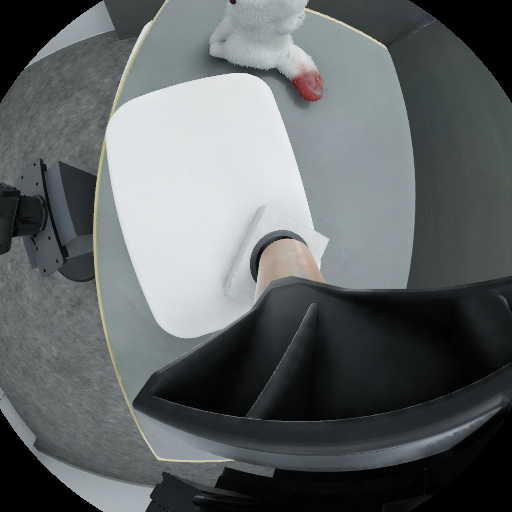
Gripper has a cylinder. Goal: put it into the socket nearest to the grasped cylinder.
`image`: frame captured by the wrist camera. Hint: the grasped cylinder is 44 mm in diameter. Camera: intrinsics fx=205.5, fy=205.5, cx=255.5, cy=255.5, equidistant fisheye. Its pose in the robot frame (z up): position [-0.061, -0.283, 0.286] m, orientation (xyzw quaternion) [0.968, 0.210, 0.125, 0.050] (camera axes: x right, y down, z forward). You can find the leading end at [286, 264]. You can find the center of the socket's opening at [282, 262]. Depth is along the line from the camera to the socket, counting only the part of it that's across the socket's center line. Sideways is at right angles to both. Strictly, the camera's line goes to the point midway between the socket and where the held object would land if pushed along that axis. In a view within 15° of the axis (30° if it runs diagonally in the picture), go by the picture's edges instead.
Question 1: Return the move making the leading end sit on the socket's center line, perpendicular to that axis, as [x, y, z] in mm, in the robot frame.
[-0.1, -0.5, 0.0]
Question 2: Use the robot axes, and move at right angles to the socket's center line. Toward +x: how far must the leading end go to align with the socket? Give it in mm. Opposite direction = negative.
-0.1
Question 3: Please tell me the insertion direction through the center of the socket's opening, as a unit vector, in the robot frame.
[0.00, 0.00, -1.00]
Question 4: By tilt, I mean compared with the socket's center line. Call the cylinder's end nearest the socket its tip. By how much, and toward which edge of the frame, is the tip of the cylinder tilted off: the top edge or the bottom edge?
20.2° toward the top edge
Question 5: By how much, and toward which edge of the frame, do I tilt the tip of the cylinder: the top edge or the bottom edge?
20.2° toward the bottom edge
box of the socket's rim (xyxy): [255, 236, 306, 288]
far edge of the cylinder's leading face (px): [308, 277]
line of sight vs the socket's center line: 22.7°
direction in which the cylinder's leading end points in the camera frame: [0.07, -0.38, 0.92]
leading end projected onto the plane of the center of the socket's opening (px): [282, 262]
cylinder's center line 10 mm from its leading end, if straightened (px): [291, 267]
